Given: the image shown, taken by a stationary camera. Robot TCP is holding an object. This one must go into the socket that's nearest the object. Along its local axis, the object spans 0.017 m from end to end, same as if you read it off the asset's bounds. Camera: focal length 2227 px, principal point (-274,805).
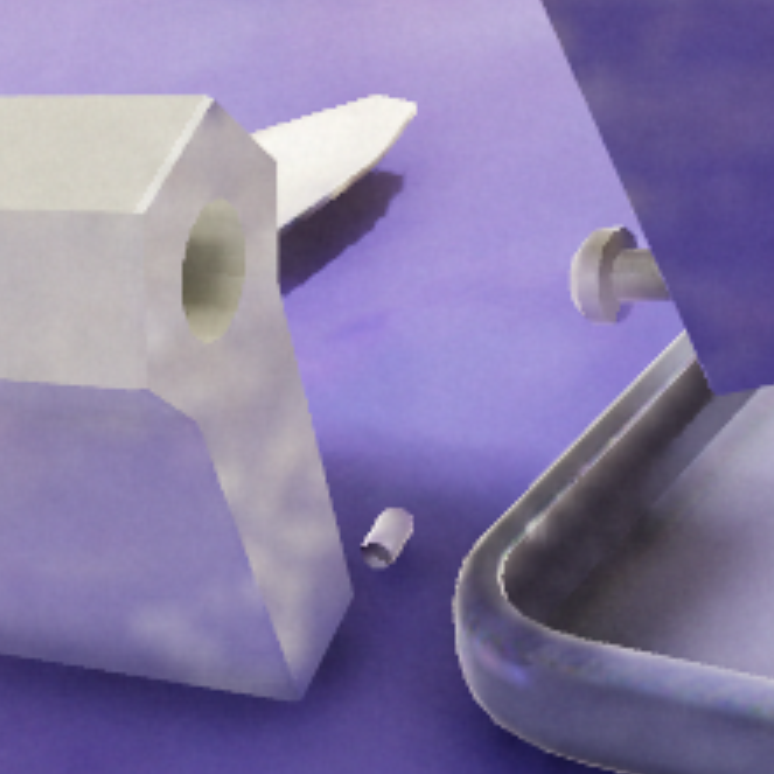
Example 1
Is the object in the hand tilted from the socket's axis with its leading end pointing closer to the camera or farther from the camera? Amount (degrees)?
farther, 9 deg
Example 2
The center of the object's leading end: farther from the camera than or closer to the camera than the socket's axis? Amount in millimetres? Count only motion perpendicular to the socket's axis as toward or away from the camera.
closer, 7.2 mm
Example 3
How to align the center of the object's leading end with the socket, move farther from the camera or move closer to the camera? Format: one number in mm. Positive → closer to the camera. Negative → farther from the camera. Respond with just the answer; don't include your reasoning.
-7.2
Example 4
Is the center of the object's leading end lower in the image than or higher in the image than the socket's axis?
higher
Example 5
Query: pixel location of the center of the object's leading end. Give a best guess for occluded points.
(585,276)
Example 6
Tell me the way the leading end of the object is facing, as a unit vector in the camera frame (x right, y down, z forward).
[-0.68, -0.16, 0.72]
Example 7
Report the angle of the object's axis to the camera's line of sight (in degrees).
63 deg
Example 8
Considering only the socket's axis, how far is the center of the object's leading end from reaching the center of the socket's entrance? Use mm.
25.8 mm
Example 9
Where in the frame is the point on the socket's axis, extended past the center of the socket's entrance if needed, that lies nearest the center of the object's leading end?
(623,289)
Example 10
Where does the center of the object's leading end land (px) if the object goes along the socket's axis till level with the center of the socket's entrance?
(163,258)
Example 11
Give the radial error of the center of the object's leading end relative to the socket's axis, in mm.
7.2 mm
